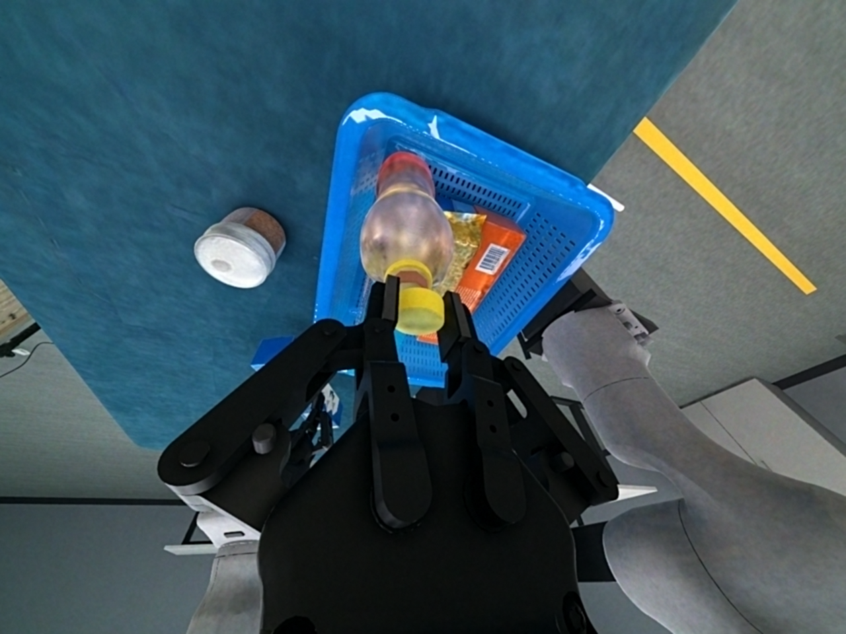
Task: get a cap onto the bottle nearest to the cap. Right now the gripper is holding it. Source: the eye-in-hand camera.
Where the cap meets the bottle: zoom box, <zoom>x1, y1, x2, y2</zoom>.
<zoom>370, 240, 470, 340</zoom>
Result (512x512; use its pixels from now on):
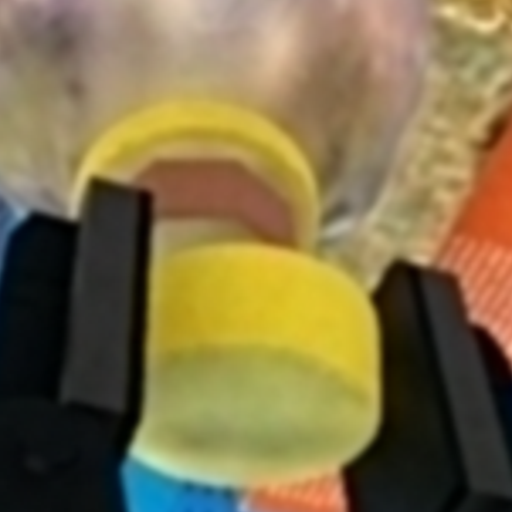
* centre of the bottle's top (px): (198, 288)
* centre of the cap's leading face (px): (245, 321)
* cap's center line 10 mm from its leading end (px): (242, 396)
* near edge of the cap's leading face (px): (240, 237)
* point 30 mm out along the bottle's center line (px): (204, 482)
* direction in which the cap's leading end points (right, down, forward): [0.02, -0.84, 0.54]
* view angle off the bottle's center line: 39.7°
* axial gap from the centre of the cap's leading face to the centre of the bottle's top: 6.7 mm
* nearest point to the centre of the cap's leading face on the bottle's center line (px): (199, 327)
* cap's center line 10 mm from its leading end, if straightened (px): (249, 383)
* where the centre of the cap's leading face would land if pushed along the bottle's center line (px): (242, 283)

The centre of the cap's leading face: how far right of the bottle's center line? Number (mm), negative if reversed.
+5.1

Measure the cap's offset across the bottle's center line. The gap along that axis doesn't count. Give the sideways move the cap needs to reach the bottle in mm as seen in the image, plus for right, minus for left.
-5.1 mm

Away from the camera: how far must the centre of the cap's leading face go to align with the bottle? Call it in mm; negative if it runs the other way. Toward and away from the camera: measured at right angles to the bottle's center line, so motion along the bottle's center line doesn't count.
+0.5

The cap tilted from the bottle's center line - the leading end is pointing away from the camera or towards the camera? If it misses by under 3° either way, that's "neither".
towards

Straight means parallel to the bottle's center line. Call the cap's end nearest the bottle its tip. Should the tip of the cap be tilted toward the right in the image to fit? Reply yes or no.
no

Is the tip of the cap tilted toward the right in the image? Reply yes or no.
yes
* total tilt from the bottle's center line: 13.8°
